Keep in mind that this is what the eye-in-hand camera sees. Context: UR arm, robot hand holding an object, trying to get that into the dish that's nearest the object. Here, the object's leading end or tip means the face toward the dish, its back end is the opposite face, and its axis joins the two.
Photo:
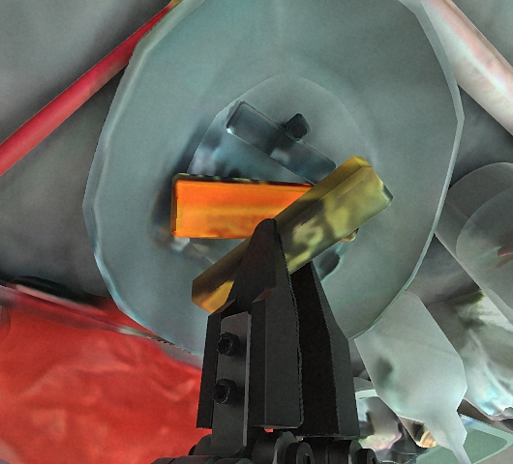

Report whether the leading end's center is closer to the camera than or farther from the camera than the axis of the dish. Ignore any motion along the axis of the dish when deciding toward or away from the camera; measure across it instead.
Closer
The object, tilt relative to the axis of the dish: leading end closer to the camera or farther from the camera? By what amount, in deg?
1 degree closer
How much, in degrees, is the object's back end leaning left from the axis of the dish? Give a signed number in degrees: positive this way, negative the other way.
1
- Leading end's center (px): (281, 239)
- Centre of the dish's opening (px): (287, 234)
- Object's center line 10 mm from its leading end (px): (286, 258)
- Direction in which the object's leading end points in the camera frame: [-0.13, -0.60, 0.79]
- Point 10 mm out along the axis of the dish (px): (293, 250)
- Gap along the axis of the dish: 8.3 mm
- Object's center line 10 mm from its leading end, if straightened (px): (286, 257)
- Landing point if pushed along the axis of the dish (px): (277, 225)
